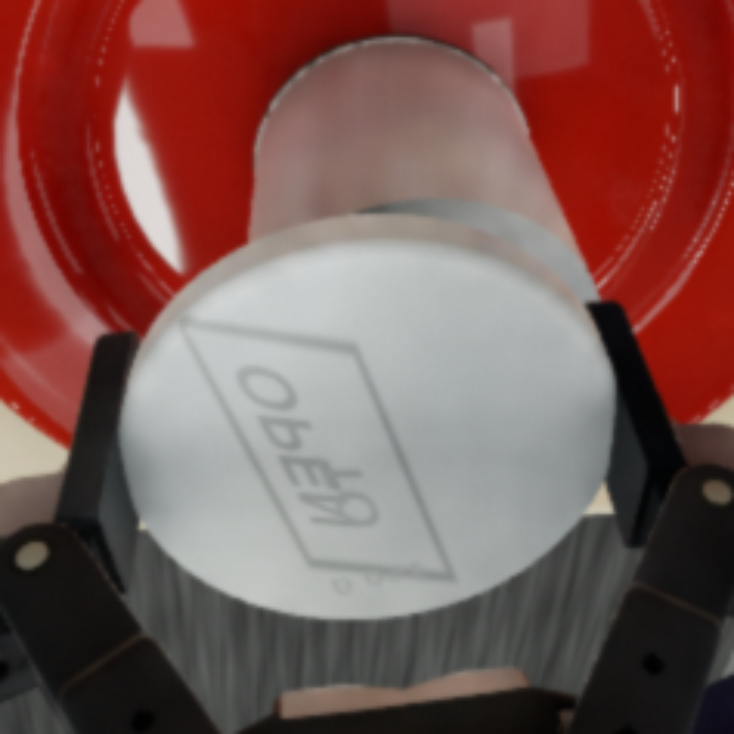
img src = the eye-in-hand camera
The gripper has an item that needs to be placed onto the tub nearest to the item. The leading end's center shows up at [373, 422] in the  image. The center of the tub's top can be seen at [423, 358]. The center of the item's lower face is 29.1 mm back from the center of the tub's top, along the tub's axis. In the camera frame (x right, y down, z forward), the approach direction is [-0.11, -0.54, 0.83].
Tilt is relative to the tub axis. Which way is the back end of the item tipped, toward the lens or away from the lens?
Toward the lens
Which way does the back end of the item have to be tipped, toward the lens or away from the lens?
Away from the lens
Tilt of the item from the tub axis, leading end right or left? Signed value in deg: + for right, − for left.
-1
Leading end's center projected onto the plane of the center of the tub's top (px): [364, 317]
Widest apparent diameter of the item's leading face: 485 px
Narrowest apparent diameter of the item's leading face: 367 px
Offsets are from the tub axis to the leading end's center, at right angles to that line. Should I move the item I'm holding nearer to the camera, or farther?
I should move it farther.
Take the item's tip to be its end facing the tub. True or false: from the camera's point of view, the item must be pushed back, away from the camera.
True
